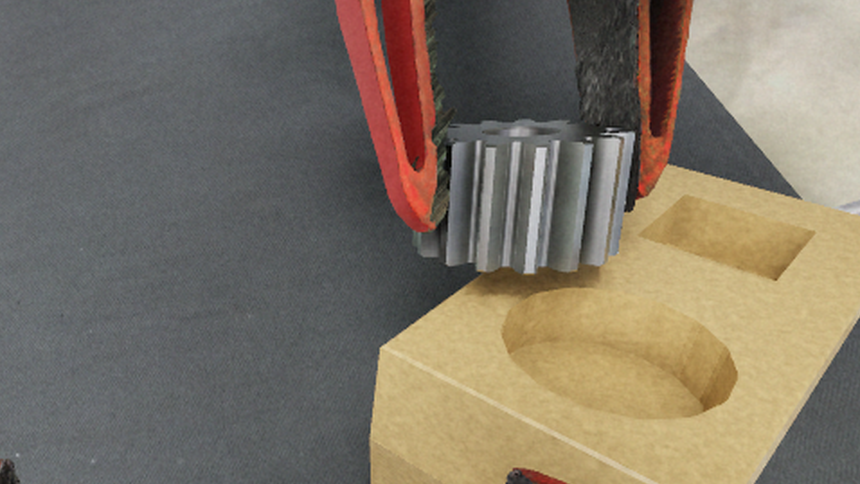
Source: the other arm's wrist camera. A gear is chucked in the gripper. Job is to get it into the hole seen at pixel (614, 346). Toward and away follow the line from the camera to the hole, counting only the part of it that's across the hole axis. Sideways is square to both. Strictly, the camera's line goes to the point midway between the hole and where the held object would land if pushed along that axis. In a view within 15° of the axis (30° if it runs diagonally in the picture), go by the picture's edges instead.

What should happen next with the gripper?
Tilt the gear's back end 8.0 degrees right and 13.0 degrees towards the camera, pivoting on its leading end. Shift the gear 24.7 mm right and 16.4 mm towards the camera. Then push it straight in.
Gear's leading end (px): [511, 247]
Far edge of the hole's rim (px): [623, 291]
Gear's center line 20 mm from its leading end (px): [519, 155]
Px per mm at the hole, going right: 5.5
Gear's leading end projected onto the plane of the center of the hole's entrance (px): [503, 279]
